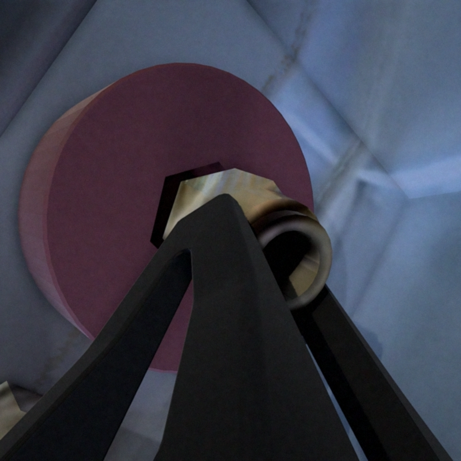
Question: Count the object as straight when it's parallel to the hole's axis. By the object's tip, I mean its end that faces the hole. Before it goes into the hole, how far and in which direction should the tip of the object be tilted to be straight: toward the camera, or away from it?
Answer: 7° toward the camera
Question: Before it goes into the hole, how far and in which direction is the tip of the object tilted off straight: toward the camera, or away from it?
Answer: 7° away from the camera
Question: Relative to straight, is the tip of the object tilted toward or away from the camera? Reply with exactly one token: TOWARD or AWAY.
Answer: AWAY
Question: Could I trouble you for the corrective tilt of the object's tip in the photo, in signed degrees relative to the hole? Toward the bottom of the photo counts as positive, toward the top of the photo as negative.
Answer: +12°
